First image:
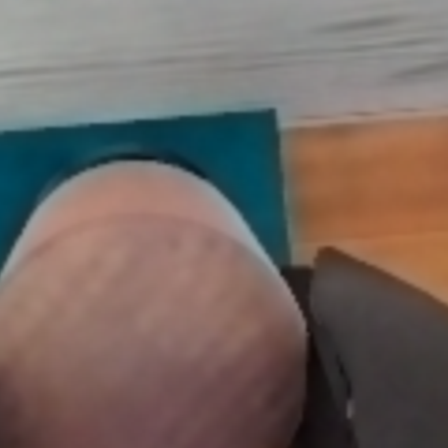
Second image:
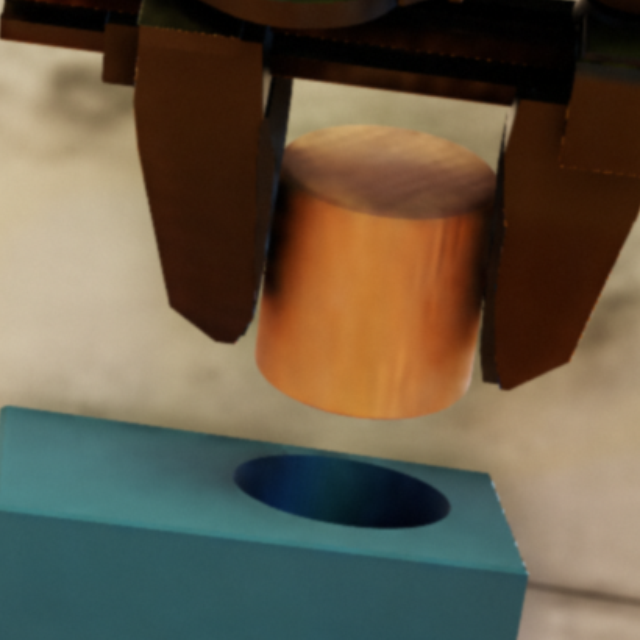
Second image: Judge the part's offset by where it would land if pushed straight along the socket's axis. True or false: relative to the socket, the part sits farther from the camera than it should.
False
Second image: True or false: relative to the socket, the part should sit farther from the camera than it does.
True
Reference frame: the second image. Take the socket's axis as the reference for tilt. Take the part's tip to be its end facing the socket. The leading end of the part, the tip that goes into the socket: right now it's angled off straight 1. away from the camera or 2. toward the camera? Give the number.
1
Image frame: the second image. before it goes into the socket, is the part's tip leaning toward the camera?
no
